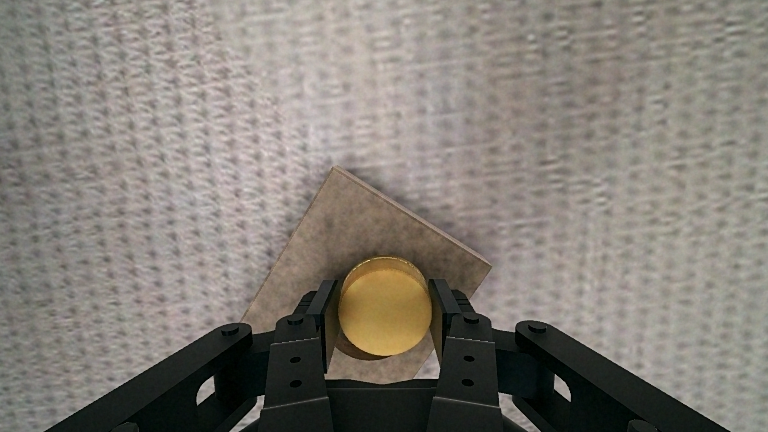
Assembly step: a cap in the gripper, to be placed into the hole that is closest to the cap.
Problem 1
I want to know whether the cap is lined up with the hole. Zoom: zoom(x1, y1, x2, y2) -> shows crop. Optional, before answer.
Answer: zoom(250, 162, 520, 432)
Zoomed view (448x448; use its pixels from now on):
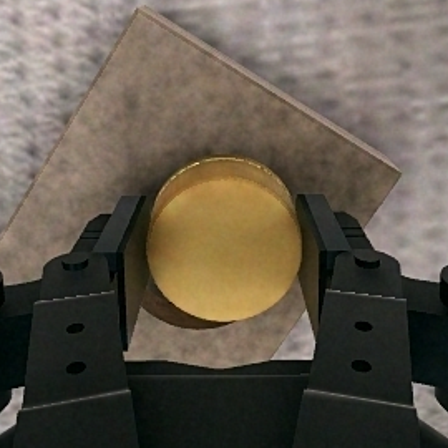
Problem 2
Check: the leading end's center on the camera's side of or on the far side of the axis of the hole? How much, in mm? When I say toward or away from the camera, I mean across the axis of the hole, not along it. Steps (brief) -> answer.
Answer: Leading end at (223, 222), hole at (198, 256)
Gap along the axis ≈ 2.8 mm
Pushed straight in, it lands at (223, 218)
Its miss has a component of 38.5 px towards the camera
Scale that way ≈ 3.32 px/mm
Offset = 38.5 / 3.32 = 11.6 mm
=> camera's side, 11.6 mm
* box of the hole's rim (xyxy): [118, 180, 278, 329]
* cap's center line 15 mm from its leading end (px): (224, 247)
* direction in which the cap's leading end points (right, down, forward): [-0.01, -0.19, 0.98]
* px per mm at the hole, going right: 3.5
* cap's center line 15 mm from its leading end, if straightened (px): (224, 246)
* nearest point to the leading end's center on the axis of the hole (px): (198, 261)
